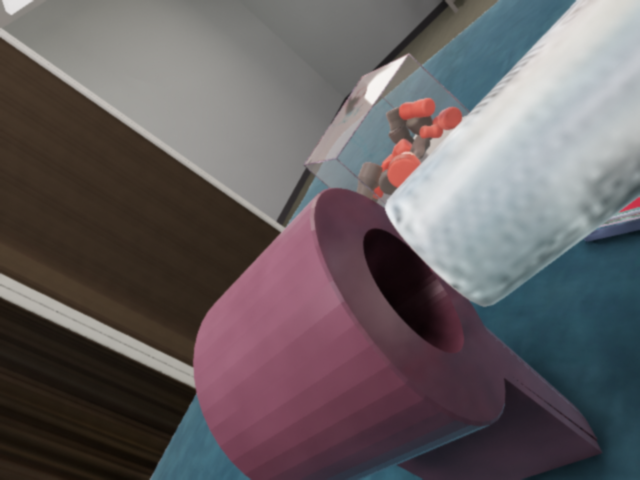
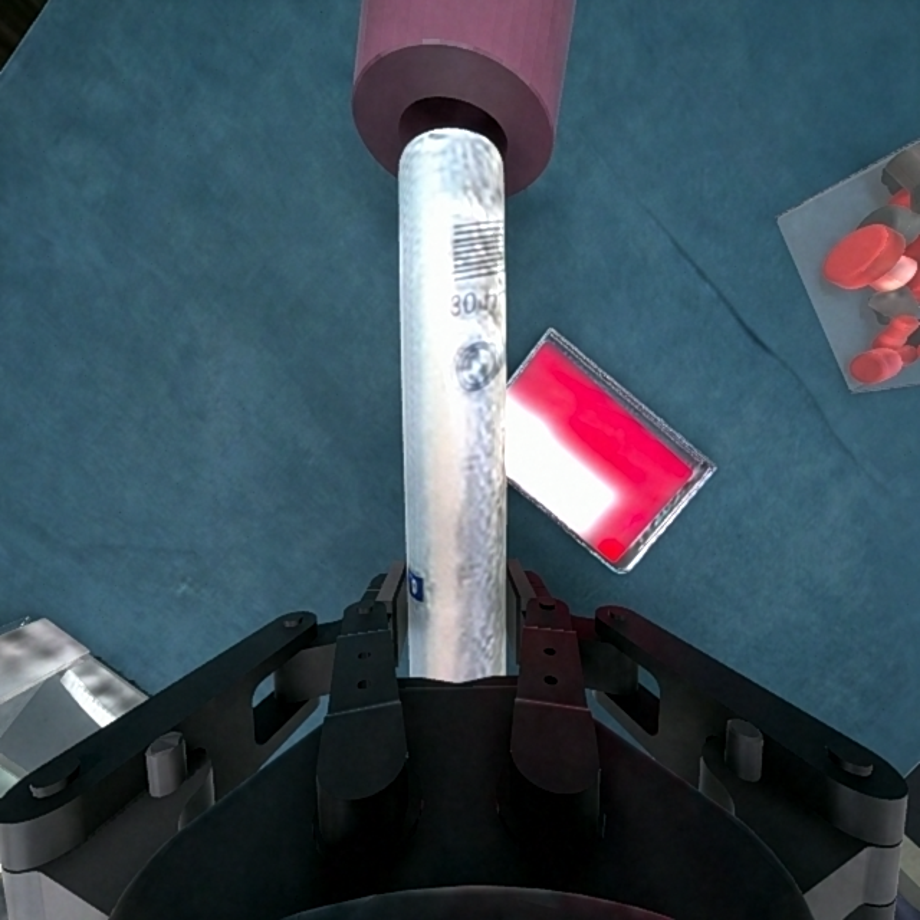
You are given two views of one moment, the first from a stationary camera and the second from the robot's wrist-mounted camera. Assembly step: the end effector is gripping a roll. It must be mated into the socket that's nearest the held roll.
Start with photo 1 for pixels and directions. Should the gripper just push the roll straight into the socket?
Not yet. Swing the roll's rear end 5 deg toward the bottom of the picture and 7 deg to the near side, pivoting on its leading end. Move the roll 0.3 cm toward the bottom of the picture and 0.2 cm to the far side. Then slide it straight in.
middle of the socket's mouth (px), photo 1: (414, 284)
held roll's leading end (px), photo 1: (432, 253)
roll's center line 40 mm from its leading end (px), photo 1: (575, 123)
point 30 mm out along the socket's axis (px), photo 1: (517, 209)
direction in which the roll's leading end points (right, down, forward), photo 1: [-0.64, 0.69, 0.34]
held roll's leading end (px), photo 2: (451, 165)
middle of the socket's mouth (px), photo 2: (453, 143)
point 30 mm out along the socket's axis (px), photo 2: (441, 233)
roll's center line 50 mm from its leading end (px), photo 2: (452, 316)
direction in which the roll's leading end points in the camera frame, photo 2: [-0.01, -1.00, -0.10]
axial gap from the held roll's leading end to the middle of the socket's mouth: 0.9 cm
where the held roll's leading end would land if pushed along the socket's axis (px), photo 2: (454, 135)
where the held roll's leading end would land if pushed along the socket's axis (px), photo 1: (404, 275)
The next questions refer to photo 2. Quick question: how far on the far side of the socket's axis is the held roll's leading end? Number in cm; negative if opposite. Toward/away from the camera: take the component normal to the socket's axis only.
-0.4
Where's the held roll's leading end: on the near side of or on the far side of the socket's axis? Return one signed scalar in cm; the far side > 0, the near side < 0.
-0.4
